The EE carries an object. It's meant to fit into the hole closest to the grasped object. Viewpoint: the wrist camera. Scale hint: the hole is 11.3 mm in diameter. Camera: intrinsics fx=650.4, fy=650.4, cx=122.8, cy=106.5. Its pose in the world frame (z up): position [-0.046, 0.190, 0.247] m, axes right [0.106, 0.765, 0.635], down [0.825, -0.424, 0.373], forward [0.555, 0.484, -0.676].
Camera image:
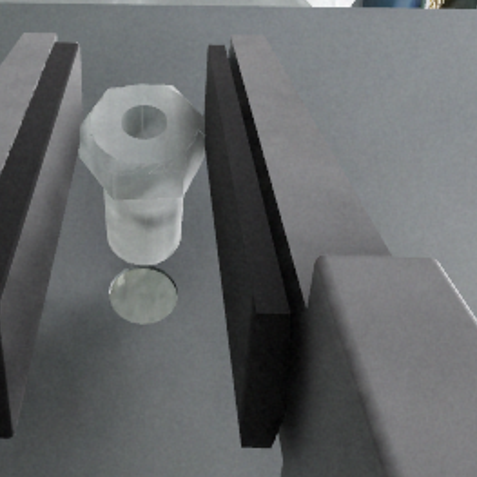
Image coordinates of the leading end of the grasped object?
[143, 235]
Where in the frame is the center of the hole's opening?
[143, 293]
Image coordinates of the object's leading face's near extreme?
[143, 268]
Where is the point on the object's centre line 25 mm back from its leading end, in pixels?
[144, 121]
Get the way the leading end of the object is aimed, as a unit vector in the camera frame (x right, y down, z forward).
[0.02, 0.70, 0.71]
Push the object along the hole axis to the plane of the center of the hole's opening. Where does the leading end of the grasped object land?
[143, 294]
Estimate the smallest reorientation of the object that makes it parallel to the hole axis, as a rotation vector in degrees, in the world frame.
[-1, -4, -4]
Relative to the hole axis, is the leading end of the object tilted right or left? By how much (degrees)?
0 degrees
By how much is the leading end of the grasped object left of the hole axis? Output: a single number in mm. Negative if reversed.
0.0
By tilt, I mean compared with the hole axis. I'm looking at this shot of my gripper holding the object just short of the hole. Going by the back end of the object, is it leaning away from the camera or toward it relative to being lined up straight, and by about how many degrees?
Toward the camera, 6°
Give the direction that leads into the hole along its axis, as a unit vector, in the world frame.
[0.99, 0.00, -0.14]
